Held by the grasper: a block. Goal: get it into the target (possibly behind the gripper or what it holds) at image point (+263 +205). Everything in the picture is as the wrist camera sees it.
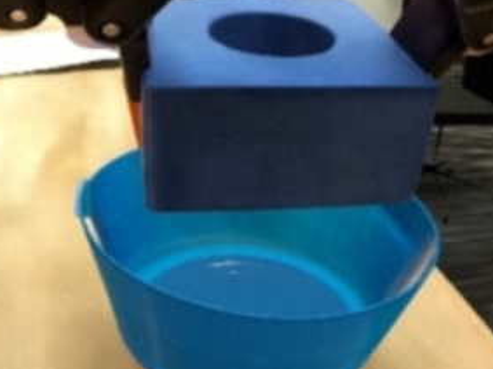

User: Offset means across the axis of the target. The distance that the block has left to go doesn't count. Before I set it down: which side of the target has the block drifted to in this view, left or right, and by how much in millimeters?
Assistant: Left, 3.5 millimeters

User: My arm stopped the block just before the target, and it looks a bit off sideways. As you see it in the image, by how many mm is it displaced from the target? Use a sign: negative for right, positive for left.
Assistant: +3.5 mm

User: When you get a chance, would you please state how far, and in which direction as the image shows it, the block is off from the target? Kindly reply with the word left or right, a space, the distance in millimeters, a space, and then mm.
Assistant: left 3.5 mm

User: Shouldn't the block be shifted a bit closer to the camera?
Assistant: Yes

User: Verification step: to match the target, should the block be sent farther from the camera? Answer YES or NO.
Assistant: NO

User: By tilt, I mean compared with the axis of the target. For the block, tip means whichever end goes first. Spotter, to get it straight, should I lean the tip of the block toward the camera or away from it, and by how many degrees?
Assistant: Toward the camera, 9°

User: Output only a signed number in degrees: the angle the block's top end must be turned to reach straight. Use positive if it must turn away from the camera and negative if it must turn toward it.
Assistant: 9
